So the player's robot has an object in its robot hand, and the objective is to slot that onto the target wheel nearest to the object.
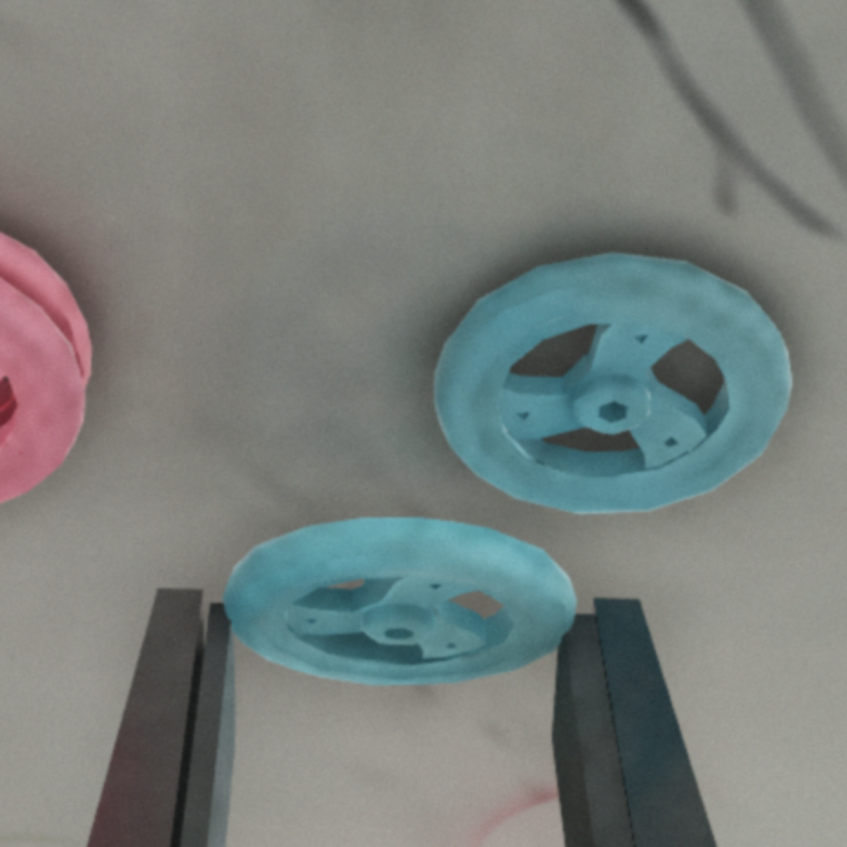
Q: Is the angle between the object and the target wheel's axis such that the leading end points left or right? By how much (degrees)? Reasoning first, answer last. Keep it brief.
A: Leading end at (399, 580)
10 mm back along its center line: (398, 688)
If it were straight, that would be at (398, 675)
The difference has a component of 1.7 px left
At about 11.78 px/mm, that's 1.7 / 11.78 = 0.1 mm
Its back end leans asin(0.1 / 10) = 1° that way, so its leading end points right
So: 1 degree right

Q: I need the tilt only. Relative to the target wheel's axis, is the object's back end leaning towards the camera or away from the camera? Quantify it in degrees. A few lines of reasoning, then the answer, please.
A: Leading end at (399, 580)
10 mm back along its center line: (398, 688)
If it were straight, that would be at (398, 675)
The difference has a component of 16.7 px away from the camera
At about 6.84 px/mm, that's 16.7 / 6.84 = 2.4 mm
Its back end leans asin(2.4 / 10) = 14° that way, so its leading end points towards the camera
So: 14 degrees away

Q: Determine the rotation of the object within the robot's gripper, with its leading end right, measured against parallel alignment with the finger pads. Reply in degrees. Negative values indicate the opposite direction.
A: 0

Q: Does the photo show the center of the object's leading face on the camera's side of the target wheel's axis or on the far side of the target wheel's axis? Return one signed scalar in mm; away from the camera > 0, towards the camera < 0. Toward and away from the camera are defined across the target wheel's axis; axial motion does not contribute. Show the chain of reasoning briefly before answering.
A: Leading end at (399, 580), target wheel at (612, 411)
Gap along the axis ≈ 7.9 mm
Pushed straight on, it lands at (400, 510)
Its miss has a component of 92.6 px away from the camera
Scale that way ≈ 7.41 px/mm
Offset = 92.6 / 7.41 = 12.5 mm
So: 12.5

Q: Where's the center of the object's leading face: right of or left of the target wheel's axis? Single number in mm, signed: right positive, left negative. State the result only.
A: -18.8

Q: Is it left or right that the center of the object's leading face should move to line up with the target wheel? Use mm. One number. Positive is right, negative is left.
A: 18.8

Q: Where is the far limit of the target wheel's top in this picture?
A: (609, 522)

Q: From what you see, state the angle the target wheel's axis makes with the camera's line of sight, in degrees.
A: 48

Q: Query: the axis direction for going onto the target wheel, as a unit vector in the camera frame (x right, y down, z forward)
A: [0.04, -0.70, 0.71]

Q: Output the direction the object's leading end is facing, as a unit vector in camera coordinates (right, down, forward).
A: [0.03, -0.85, 0.52]
